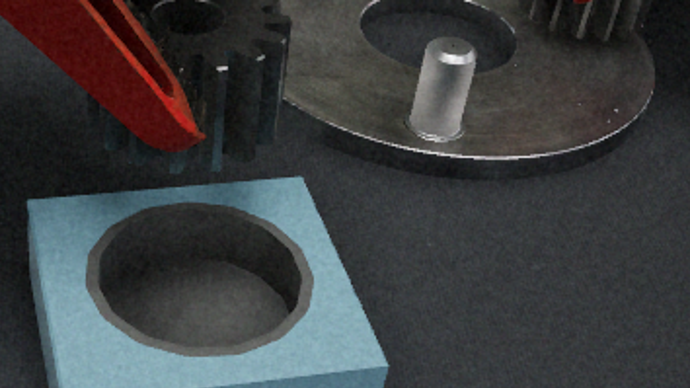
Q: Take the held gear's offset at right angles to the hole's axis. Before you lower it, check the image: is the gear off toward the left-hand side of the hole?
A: Yes
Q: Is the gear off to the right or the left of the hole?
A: It's off to the left.
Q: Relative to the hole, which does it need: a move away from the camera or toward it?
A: toward
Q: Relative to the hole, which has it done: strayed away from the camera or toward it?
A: away
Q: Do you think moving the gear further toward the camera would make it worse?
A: No
